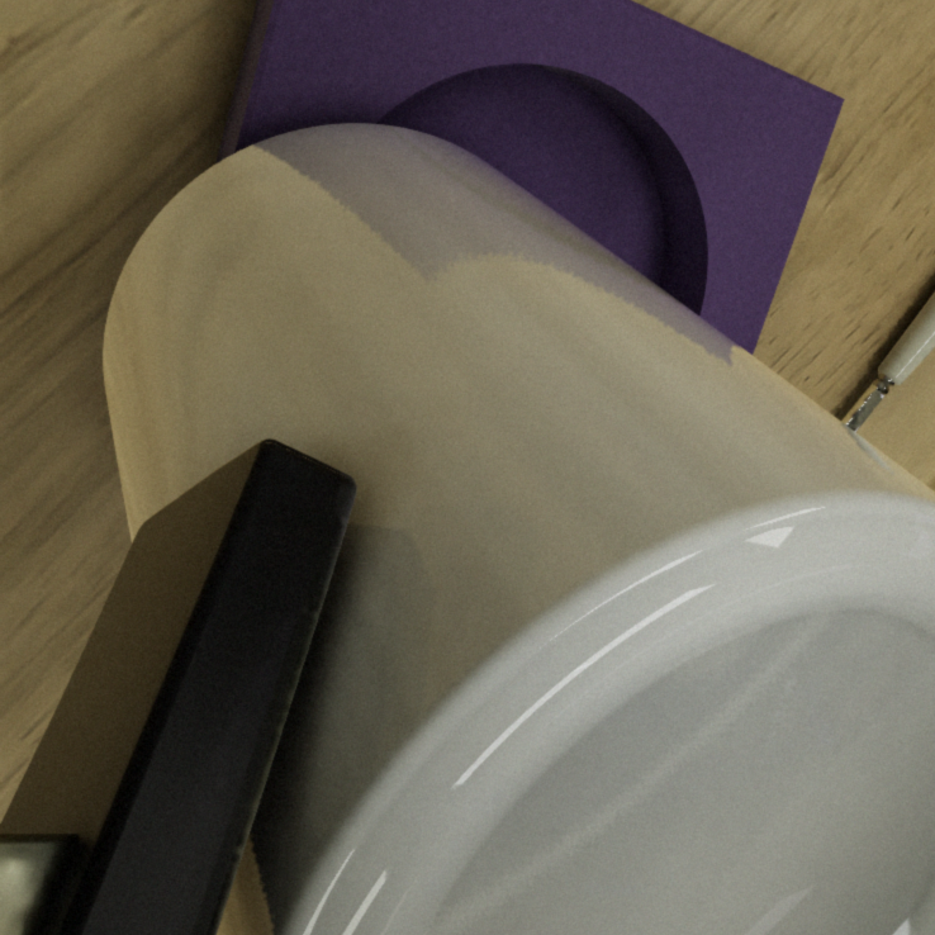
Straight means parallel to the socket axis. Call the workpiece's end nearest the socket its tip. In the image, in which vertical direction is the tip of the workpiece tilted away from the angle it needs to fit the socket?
Up

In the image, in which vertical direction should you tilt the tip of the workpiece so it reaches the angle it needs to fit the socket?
Down

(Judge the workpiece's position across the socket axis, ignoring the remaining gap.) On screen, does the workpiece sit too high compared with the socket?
No

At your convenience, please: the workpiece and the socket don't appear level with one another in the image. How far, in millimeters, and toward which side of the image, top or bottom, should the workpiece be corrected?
Toward the top, 8 mm

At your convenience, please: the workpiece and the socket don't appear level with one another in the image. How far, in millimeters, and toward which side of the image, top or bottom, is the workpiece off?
Toward the bottom, 8 mm

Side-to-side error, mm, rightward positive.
-33 mm

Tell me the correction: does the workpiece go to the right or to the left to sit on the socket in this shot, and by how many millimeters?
To the right, 33 millimeters
